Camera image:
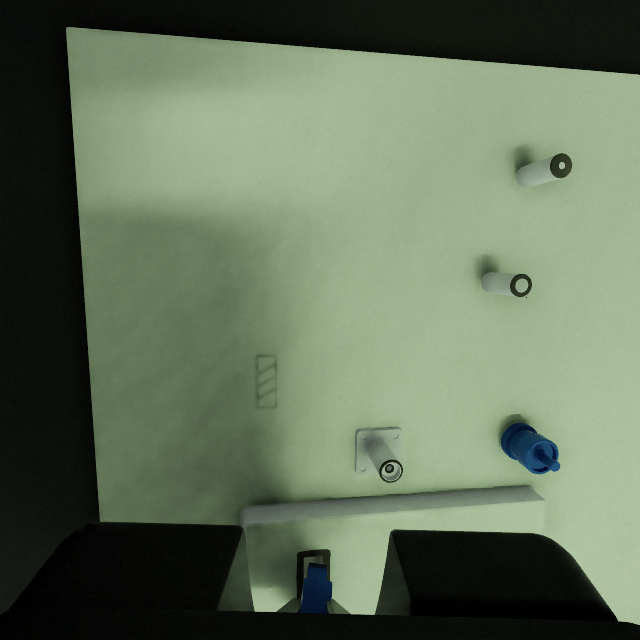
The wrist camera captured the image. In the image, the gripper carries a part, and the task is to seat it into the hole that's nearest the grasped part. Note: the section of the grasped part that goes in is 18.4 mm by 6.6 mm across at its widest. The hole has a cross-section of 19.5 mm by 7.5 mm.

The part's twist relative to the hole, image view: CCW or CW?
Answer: CW
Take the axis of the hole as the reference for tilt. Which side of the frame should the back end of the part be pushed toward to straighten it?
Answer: Right
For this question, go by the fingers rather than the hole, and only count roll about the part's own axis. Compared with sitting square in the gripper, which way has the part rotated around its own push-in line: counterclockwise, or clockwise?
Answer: It has rotated clockwise, by 7 degrees.
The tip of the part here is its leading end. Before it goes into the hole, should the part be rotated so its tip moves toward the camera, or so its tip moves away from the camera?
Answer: It should be rotated so its tip moves toward the camera.
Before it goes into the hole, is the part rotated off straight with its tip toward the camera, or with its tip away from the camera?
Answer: It's rotated with its tip away from the camera.
